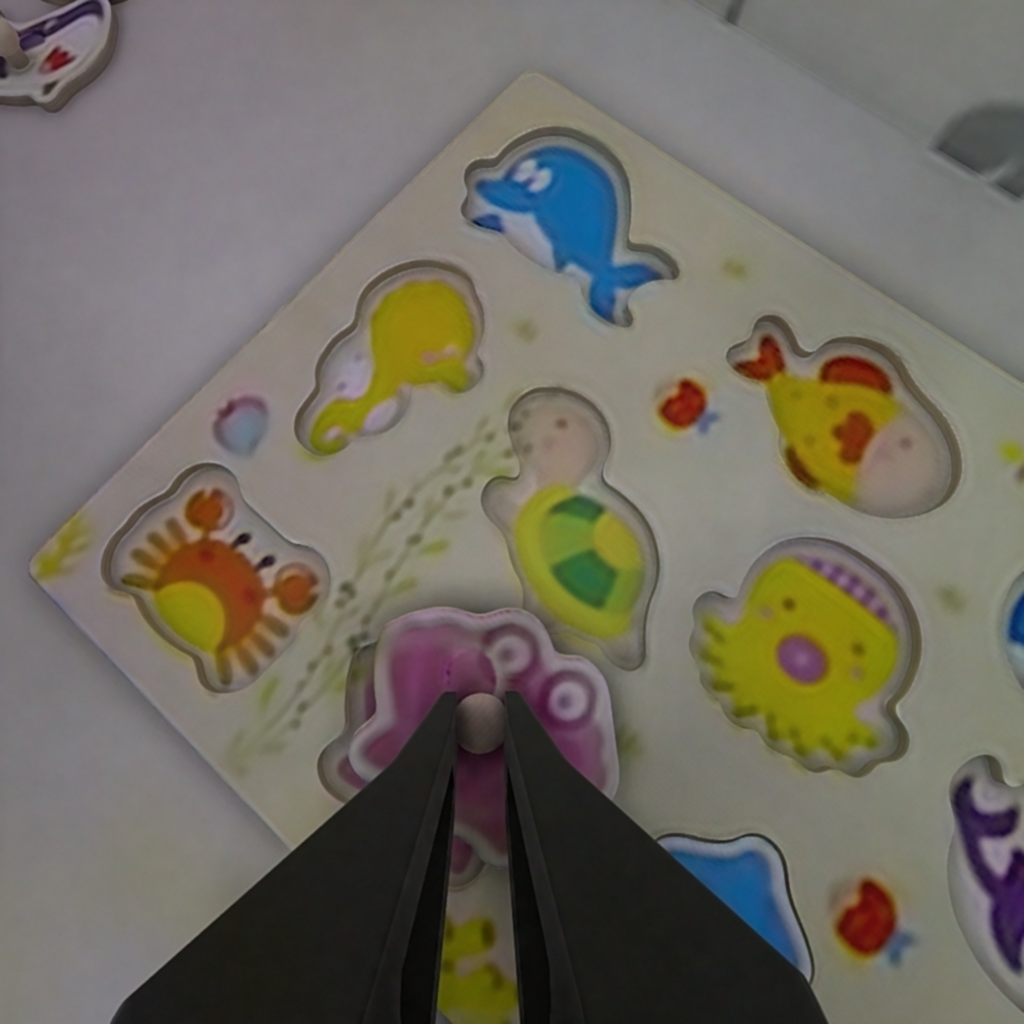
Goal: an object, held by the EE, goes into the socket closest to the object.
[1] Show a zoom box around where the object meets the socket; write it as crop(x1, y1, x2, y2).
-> crop(150, 394, 780, 1024)
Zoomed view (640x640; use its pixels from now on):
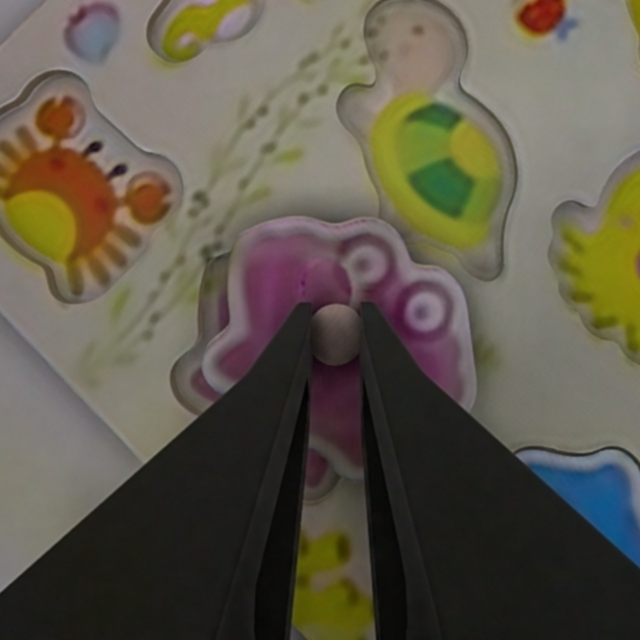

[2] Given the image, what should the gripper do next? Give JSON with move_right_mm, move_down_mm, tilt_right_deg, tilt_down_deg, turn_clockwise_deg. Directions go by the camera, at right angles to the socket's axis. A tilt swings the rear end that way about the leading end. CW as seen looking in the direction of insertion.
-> {"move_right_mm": -10.9, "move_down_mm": 7.7, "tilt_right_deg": -5, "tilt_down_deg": -9, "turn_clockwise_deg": 0}

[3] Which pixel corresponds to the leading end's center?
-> (344, 331)

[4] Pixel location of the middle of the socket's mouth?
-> (302, 358)

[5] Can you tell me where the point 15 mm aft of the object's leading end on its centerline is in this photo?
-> (346, 357)

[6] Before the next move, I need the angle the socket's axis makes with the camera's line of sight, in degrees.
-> 14°

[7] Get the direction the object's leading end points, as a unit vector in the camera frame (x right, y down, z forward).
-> [-0.08, 0.05, 1.00]

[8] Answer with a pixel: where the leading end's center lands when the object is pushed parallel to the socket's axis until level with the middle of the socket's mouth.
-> (346, 325)

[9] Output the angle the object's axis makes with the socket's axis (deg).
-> 11°
